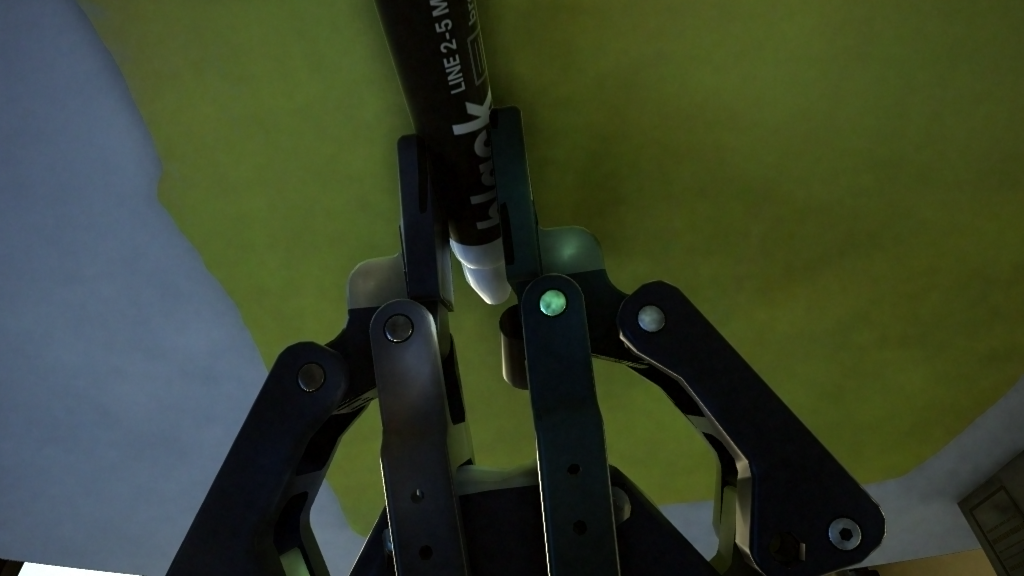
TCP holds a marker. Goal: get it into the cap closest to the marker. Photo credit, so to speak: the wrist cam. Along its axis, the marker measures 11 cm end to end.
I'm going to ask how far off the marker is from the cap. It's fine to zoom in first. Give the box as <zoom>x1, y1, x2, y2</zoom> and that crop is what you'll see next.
<zoom>370, 110, 640, 380</zoom>
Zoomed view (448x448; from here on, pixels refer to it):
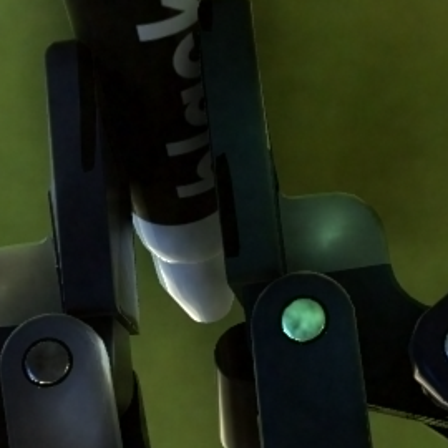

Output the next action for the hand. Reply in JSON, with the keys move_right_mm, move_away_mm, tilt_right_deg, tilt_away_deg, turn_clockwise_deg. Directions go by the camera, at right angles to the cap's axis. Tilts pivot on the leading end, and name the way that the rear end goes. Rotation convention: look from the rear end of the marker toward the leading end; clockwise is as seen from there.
{"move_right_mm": 6.8, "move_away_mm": -2.3, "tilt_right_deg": 2, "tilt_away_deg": 3, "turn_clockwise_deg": 0}
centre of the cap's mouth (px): (254, 350)
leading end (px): (209, 305)
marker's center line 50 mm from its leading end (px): (152, 70)
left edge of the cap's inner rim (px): (215, 357)
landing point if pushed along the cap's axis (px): (216, 347)
